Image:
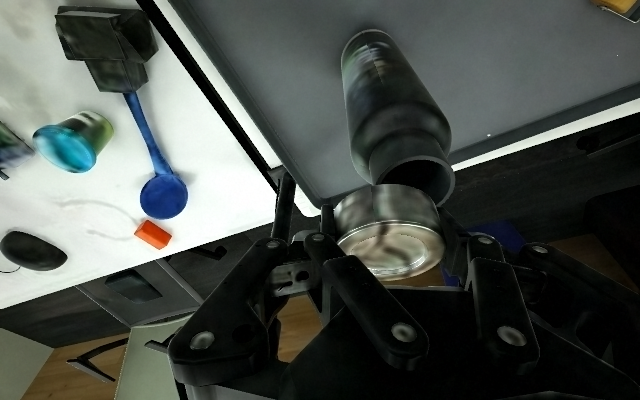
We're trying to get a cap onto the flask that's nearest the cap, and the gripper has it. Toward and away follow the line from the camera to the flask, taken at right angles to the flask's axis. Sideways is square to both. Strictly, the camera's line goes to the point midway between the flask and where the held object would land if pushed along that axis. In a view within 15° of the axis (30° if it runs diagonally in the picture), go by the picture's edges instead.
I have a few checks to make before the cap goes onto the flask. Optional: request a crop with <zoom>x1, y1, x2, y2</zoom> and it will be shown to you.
<zoom>280, 100, 510, 330</zoom>
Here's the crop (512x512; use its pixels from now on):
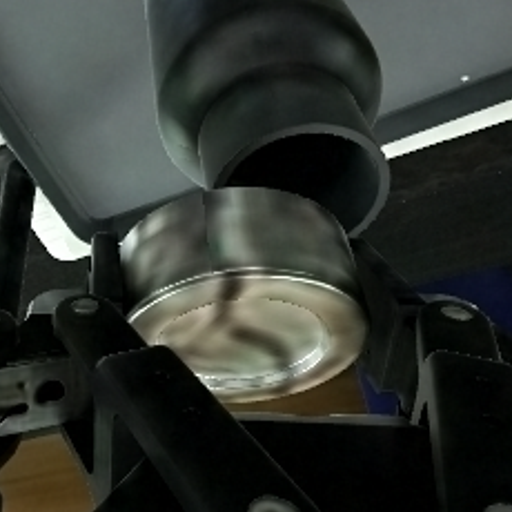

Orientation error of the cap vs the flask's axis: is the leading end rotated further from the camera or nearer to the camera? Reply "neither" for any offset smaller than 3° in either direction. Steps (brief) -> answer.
If it were straight, the cap would be seen about 46° from end-on
It's seen about 53° from end-on
Its tail end leans 53 - 46 = 7° further from the camera, so its leading end points nearer to the camera
So: nearer

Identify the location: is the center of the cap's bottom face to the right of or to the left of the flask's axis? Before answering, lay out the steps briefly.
Leading end at (228, 265), flask at (298, 198)
Gap along the axis ≈ 24.3 mm
Pushed straight on, it lands at (215, 202)
Its miss has a component of 80.7 px to the left
Scale that way ≈ 3.77 px/mm
Offset = 80.7 / 3.77 = 21.4 mm
So: left

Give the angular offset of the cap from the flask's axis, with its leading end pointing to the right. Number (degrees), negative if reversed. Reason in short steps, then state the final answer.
Leading end at (228, 265)
20 mm back along its center line: (238, 335)
If it were straight, that would be at (241, 328)
The difference has a component of 4.8 px to the left
At about 4.51 px/mm, that's 4.8 / 4.51 = 1.1 mm
Its tail end leans asin(1.1 / 20) = 3° that way, so its leading end points to the right
So: 3

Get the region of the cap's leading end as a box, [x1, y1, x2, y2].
[115, 185, 347, 326]

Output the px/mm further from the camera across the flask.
2.7

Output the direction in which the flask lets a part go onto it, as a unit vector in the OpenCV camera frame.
[0.02, -0.66, 0.75]

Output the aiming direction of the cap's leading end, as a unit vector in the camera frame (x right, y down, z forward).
[0.03, -0.75, 0.66]

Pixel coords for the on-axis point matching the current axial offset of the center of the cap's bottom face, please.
(320, 261)

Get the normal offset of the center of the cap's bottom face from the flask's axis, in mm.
22.4 mm
